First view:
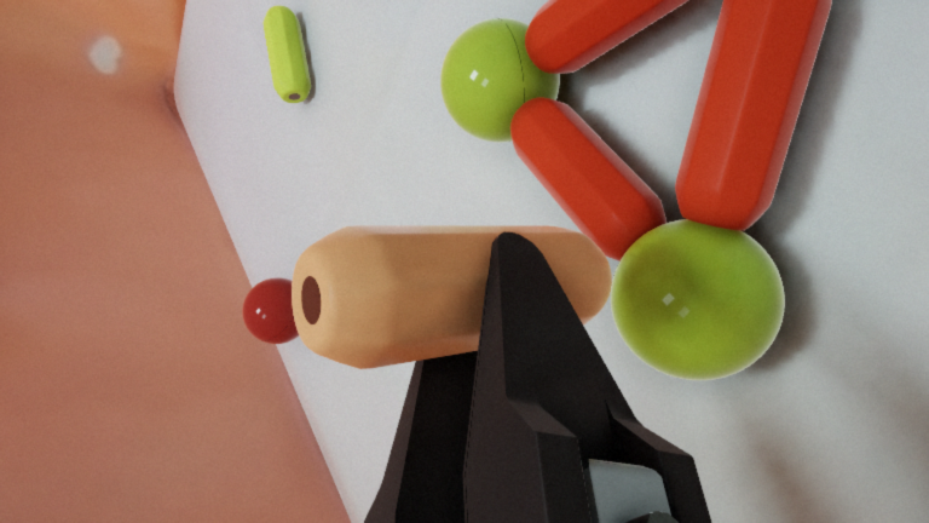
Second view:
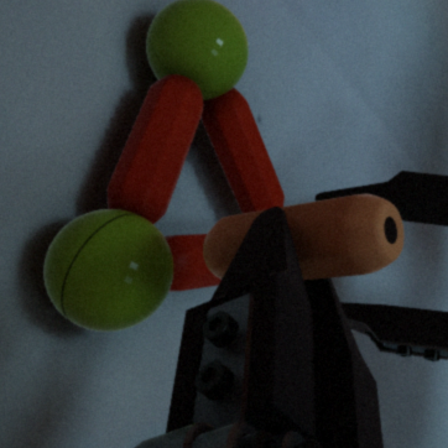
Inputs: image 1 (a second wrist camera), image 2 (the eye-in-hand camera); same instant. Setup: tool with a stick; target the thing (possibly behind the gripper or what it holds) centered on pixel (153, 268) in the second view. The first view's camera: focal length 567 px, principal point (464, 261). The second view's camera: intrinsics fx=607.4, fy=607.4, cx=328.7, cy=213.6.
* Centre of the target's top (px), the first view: (649, 305)
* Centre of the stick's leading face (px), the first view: (584, 277)
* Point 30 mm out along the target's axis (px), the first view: (547, 320)
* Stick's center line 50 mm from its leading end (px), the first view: (314, 300)
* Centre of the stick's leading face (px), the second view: (219, 252)
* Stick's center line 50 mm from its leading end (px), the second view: (388, 230)
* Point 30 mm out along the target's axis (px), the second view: (239, 264)
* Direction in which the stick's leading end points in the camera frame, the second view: [-0.84, 0.13, 0.54]
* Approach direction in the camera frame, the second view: [-0.85, 0.08, 0.52]
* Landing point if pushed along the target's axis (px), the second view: (168, 255)
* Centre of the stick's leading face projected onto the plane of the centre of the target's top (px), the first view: (642, 273)

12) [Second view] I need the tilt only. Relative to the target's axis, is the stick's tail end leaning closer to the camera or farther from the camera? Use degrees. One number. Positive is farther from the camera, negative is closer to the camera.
-1

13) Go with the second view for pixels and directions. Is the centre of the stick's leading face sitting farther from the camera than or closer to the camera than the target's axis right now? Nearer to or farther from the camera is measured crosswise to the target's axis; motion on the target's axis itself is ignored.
Farther

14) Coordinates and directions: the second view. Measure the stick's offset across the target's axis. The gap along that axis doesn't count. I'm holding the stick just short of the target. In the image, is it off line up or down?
up

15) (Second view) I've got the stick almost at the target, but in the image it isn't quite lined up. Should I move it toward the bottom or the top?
bottom

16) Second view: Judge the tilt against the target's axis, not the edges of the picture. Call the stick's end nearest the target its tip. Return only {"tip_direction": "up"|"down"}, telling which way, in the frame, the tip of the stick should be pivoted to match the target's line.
{"tip_direction": "up"}

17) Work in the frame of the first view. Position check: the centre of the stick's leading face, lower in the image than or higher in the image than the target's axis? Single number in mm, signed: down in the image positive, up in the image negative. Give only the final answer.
-6.5

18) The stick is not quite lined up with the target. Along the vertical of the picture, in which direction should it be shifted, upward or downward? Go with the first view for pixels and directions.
Downward
